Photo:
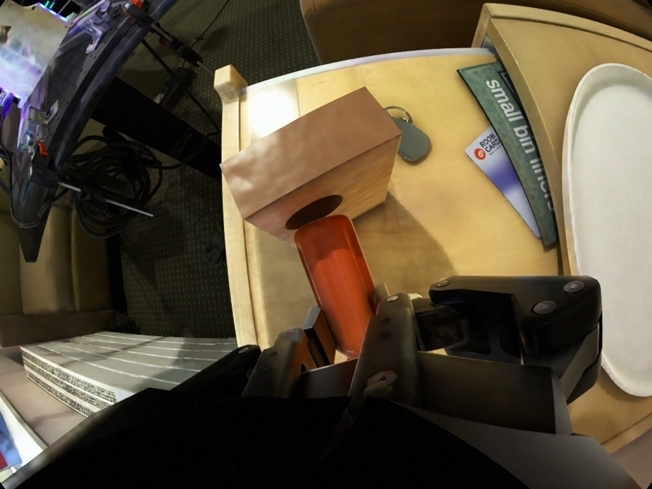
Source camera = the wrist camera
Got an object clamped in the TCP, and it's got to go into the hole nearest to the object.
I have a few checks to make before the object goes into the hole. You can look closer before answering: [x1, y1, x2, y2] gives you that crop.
[230, 130, 460, 360]
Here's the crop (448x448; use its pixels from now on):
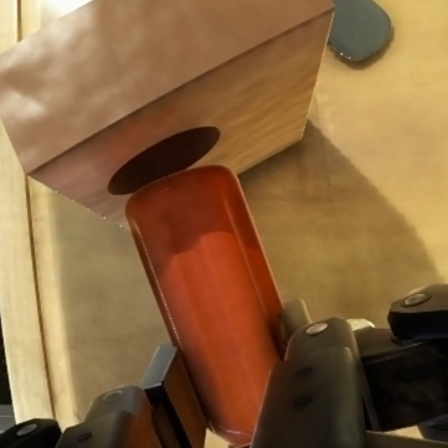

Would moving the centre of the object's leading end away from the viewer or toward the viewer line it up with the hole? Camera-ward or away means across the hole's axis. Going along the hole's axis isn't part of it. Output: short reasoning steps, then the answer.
Leading end at (175, 180), hole at (164, 162)
Gap along the axis ≈ 4.7 mm
Pushed straight in, it lands at (166, 165)
Its miss has a component of 3.7 px away from the viewer
Scale that way ≈ 1.13 px/mm
Offset = 3.7 / 1.13 = 3.3 mm
Answer: toward

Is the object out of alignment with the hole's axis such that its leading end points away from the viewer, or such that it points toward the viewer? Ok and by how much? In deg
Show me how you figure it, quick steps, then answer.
If it were straight, the object would be seen about 75° from end-on
It's seen about 81° from end-on
Its back end leans 81 - 75 = 6° away from the viewer, so its leading end points toward the viewer
Answer: 6° toward

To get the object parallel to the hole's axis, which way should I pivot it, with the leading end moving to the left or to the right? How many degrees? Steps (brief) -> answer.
Leading end at (175, 180)
50 mm back along its center line: (240, 363)
If it were straight, that would be at (268, 353)
The difference has a component of 30.4 px to the left
At about 3.97 px/mm, that's 30.4 / 3.97 = 7.7 mm
Its back end leans asin(7.7 / 50) = 9° that way, so its leading end points to the right
Answer: 9° left

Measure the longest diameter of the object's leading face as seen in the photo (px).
106

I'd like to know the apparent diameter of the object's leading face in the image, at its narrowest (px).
17

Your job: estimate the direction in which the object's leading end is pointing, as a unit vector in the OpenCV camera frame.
[-0.33, -0.94, 0.08]

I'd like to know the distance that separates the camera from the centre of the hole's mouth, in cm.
13.8 cm

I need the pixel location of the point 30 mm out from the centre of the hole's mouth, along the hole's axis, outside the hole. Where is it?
(221, 266)
